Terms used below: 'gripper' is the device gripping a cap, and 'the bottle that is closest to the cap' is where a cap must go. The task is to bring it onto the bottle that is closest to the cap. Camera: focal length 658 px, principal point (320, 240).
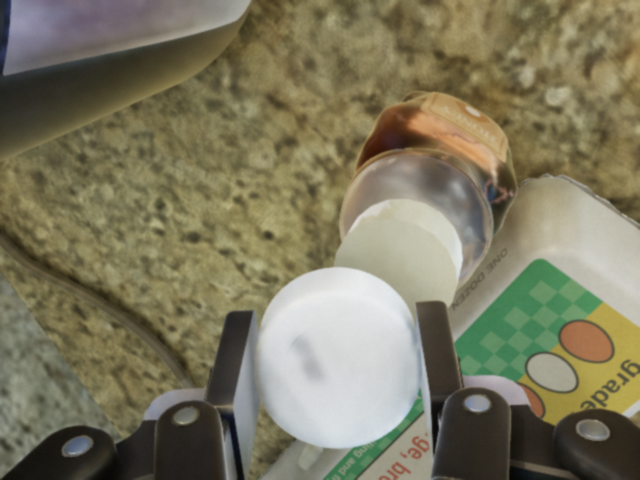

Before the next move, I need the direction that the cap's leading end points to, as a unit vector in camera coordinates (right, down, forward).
[0.04, -0.20, 0.98]
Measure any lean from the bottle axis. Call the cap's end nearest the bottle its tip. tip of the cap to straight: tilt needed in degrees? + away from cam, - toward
-17°
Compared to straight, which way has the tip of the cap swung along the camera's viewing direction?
Away from the camera
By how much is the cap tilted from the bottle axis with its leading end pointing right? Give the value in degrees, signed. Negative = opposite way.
-9
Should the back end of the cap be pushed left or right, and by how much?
Left, 9°
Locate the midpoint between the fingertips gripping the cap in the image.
(337, 337)
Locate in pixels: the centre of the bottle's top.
(393, 277)
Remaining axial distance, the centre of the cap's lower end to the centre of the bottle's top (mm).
24.6 mm
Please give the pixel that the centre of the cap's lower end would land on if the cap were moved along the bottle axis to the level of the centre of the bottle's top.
(359, 298)
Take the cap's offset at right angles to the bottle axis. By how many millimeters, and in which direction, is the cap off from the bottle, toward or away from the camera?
11.2 mm away from the camera
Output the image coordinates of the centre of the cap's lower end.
(337, 343)
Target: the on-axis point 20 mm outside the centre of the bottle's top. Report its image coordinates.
(379, 311)
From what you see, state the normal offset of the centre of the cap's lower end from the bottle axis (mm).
13.0 mm
